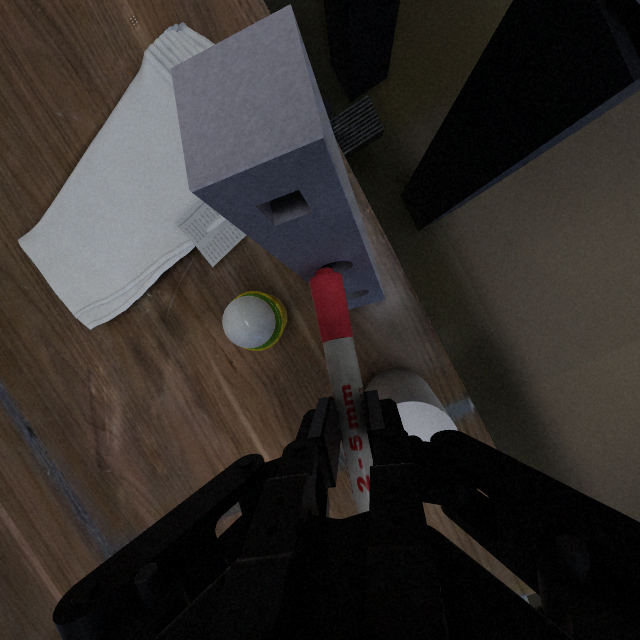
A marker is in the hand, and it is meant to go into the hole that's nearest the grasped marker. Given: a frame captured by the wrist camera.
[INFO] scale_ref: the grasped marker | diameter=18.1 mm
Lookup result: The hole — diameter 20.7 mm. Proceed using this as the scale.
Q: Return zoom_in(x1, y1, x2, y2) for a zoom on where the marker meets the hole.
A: zoom_in(250, 230, 440, 420)
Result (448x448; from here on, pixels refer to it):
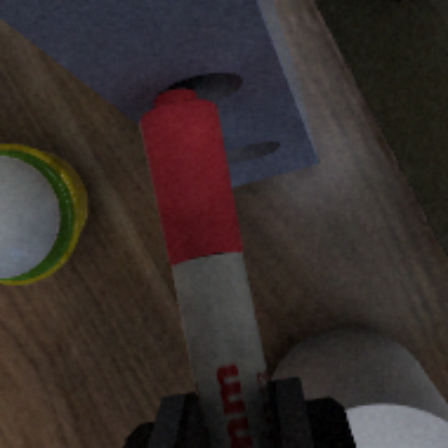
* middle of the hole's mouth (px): [198, 91]
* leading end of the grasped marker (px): [174, 95]
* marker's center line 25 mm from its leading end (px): [195, 201]
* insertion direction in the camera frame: [-0.21, -0.96, 0.19]
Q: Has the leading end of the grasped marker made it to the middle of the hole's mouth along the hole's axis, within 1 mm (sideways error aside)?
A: yes
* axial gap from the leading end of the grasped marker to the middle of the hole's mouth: 0 mm
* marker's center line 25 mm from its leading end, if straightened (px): [198, 200]
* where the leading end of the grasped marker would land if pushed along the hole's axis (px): [174, 95]
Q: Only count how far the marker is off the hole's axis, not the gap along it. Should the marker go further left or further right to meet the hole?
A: right
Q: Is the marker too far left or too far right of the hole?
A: left
